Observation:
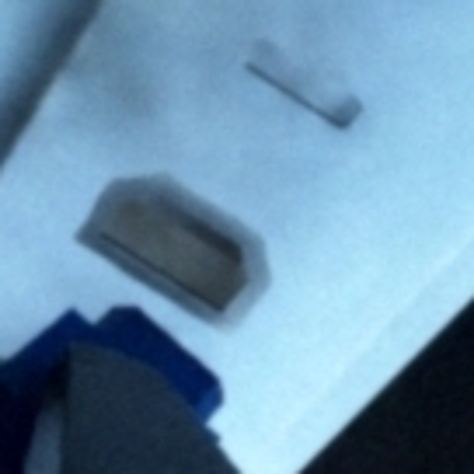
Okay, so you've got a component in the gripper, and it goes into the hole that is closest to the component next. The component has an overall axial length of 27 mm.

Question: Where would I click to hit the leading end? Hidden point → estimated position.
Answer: [160, 364]

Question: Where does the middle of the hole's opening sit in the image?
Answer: [180, 248]

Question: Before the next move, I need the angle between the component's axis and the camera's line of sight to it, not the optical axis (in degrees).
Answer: 37

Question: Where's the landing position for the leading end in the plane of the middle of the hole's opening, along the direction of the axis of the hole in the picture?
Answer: [200, 264]

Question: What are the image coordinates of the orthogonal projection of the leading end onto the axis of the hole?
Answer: [138, 346]

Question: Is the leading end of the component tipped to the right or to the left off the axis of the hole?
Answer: Right

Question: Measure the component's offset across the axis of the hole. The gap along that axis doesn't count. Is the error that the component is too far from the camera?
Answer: Yes

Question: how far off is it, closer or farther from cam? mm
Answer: farther, 1 mm

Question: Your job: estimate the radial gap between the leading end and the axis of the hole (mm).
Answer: 3
